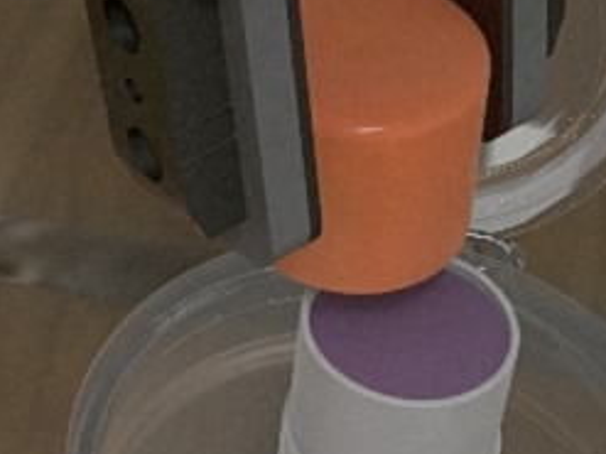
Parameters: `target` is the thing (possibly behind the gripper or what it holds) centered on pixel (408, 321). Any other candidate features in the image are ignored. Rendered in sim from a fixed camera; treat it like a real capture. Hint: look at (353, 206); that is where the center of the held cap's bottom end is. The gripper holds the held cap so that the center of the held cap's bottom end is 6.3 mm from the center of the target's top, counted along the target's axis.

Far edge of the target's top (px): (418, 245)
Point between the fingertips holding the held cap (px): (348, 110)
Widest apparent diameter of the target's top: 221 px
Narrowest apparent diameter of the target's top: 158 px
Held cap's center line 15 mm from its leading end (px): (360, 113)
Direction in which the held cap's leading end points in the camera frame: [0.03, 0.73, 0.68]
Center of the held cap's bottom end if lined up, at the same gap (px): (415, 282)
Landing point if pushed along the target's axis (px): (348, 245)

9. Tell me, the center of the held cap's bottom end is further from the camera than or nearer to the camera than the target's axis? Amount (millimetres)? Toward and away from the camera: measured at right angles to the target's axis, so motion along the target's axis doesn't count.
11 mm further

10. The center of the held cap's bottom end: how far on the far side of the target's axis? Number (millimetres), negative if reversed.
+11
